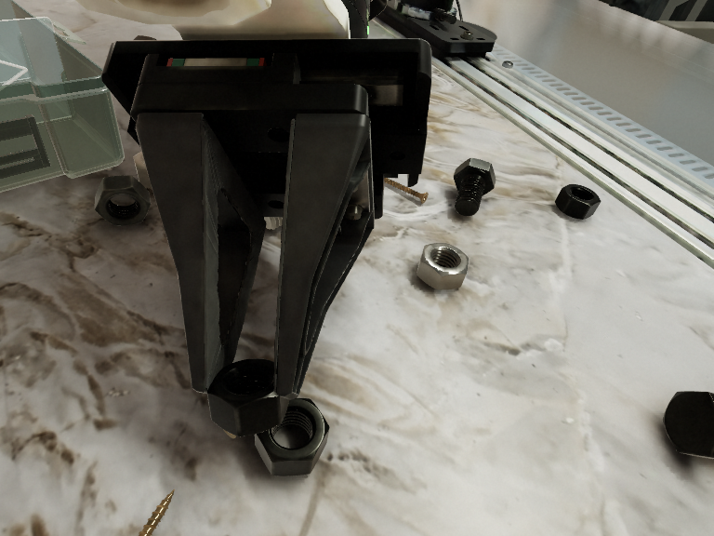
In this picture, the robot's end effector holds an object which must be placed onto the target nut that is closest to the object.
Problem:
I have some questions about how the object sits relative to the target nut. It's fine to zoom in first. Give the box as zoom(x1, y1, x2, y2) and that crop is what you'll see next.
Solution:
zoom(80, 240, 350, 510)
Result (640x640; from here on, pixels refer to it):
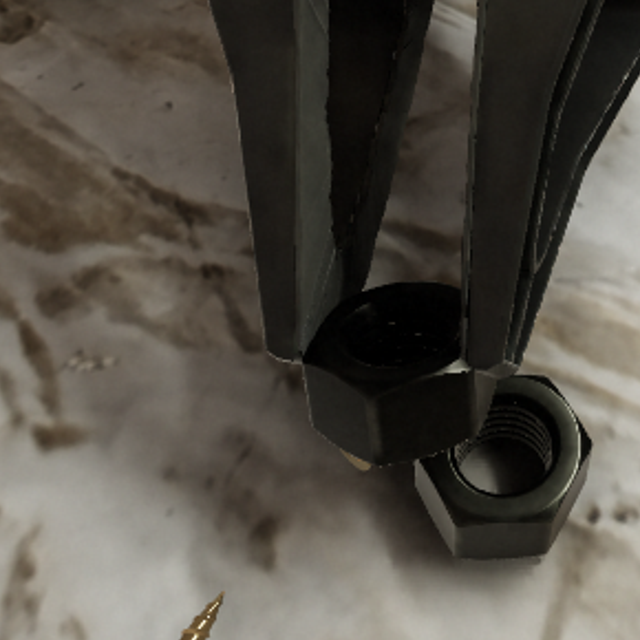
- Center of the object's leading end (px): [409, 404]
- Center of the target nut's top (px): [505, 442]
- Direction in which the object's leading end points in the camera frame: [0.00, 0.93, 0.38]
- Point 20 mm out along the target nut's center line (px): [511, 362]
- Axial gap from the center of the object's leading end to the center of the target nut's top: 7 mm
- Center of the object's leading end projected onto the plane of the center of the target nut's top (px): [410, 430]
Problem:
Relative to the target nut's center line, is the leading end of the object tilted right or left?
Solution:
Right
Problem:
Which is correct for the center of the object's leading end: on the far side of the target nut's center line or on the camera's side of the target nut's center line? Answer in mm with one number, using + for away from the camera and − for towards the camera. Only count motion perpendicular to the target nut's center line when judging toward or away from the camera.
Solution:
3
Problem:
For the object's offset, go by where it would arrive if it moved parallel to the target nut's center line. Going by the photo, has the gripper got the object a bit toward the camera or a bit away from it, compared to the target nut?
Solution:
A bit away from the camera, 3 mm.
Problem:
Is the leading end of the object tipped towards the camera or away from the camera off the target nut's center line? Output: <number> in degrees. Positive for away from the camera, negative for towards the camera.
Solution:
-22
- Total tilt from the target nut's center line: 22°
